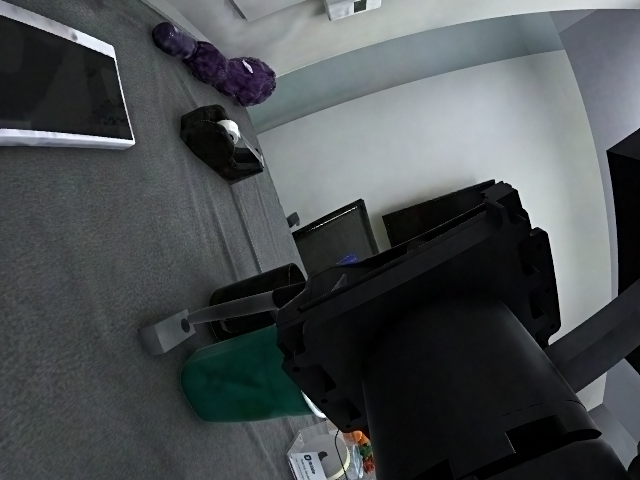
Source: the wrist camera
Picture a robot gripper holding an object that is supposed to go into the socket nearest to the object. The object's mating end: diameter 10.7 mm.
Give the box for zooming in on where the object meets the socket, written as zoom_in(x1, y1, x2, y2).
zoom_in(140, 270, 240, 370)
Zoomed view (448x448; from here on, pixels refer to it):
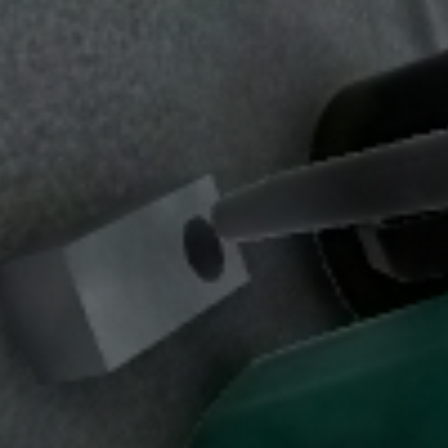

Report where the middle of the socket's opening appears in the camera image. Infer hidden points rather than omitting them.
[203, 249]

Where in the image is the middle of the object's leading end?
[226, 220]

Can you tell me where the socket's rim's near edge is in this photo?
[185, 254]

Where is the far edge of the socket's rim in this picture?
[221, 244]

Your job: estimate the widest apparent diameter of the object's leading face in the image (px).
47 px

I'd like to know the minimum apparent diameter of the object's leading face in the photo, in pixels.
37 px

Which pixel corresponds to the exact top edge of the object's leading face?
[220, 197]

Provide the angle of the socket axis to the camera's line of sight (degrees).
54.5 deg

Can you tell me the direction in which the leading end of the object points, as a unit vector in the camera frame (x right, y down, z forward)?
[-0.81, 0.31, 0.50]

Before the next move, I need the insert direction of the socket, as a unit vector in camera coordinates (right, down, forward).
[-0.94, 0.31, 0.16]

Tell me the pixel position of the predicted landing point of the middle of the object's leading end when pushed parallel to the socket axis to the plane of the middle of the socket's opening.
[186, 230]

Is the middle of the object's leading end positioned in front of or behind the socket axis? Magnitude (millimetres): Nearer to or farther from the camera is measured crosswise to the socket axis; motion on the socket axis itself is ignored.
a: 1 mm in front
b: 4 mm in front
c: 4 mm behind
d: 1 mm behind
b

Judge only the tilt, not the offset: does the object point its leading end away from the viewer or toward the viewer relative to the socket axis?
away

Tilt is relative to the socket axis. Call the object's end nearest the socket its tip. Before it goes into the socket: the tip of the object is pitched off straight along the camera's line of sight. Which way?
Away from the lens

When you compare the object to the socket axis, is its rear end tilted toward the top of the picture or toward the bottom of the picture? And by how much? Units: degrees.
down, 0.2 deg
